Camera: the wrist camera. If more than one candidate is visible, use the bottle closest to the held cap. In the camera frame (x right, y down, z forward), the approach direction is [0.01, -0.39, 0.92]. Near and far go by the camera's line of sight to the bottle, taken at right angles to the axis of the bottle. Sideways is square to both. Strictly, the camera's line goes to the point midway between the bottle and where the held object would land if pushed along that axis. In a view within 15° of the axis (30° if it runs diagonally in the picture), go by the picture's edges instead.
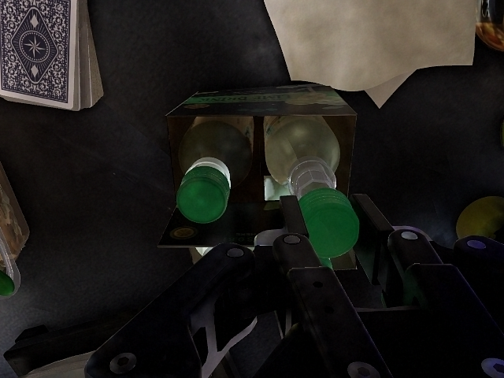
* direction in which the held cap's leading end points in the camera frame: [-0.01, -0.38, 0.92]
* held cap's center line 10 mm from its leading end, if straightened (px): (325, 223)
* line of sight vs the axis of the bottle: 25°
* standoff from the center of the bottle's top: 21 mm
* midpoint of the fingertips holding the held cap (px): (321, 214)
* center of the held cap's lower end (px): (321, 212)
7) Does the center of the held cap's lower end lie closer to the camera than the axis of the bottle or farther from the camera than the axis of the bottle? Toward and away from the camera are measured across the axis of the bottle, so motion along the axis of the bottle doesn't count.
closer
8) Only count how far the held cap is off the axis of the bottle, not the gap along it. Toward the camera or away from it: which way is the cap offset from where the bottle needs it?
Toward
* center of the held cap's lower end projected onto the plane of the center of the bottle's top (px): (315, 193)
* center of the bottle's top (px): (316, 197)
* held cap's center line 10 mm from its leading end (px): (326, 223)
